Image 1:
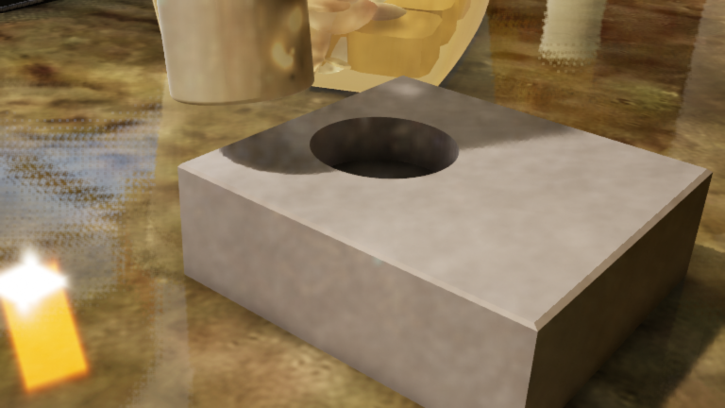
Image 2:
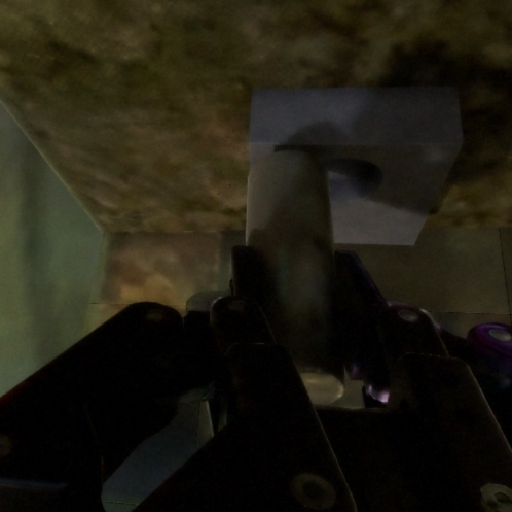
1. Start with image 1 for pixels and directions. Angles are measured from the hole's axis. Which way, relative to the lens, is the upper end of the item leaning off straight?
Away from the lens

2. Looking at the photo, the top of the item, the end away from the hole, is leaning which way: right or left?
left

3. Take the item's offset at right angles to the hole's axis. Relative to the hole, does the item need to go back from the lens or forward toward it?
Back from the lens, 2.1 mm.

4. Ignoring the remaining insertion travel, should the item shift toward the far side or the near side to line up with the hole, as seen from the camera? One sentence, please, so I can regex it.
It should shift toward the far side.

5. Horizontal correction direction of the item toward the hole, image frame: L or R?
R

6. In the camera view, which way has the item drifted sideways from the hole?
To the left
